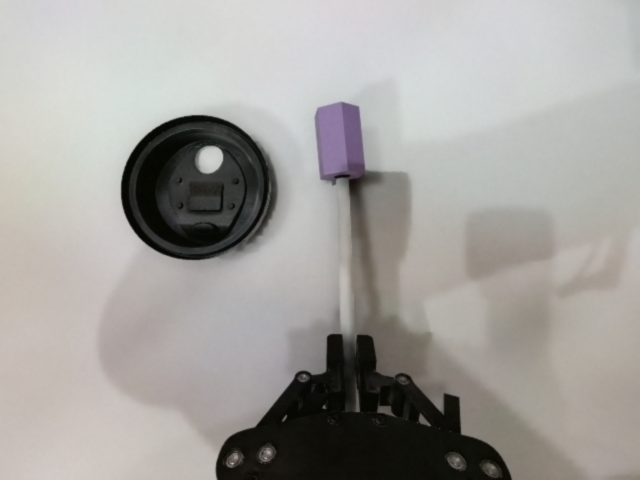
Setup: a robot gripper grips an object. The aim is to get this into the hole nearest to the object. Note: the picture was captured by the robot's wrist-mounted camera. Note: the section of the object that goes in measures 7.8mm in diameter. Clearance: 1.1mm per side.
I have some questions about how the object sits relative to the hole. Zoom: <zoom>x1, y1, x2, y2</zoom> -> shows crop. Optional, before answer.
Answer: <zoom>280, 140, 380, 240</zoom>
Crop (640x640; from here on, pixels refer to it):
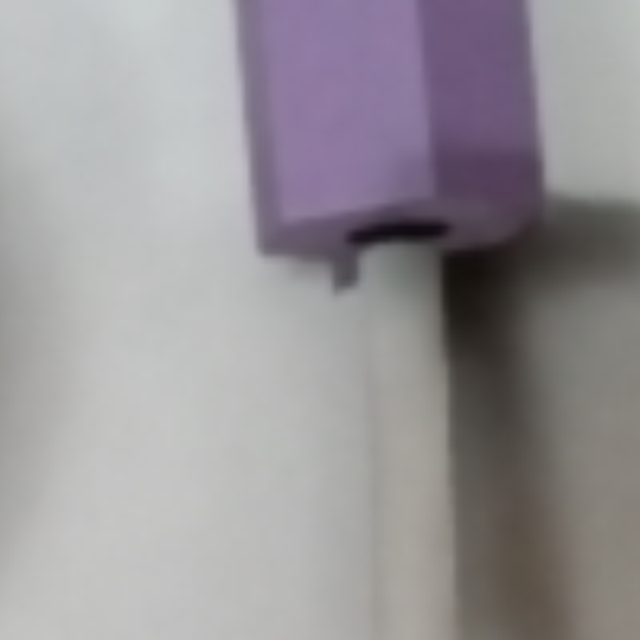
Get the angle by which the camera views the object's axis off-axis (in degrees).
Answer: 62.8°
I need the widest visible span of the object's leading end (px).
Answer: 80 px
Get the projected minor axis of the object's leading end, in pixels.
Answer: 37 px
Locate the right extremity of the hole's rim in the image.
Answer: (453, 226)
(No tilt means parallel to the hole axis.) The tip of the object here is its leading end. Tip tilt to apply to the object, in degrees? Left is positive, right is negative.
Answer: +3.6°
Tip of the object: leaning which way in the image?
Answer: Right
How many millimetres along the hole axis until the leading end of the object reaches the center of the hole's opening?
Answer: 1.0 mm
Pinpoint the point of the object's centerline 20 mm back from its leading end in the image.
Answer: (404, 455)
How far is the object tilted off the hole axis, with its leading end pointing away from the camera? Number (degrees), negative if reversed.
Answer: 16.2
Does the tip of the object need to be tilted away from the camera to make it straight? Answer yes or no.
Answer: no
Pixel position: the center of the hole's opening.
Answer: (398, 232)
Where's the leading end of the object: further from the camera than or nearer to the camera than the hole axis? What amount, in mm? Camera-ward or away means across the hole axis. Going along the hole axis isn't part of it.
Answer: Unclear from this view: probably between 3.0 mm nearer and 10.0 mm further. I'd look again from closer, or from another side.
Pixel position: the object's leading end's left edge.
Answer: (359, 261)
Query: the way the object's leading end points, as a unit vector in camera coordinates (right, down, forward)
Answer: [0.00, -0.96, 0.29]
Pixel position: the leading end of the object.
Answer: (399, 259)
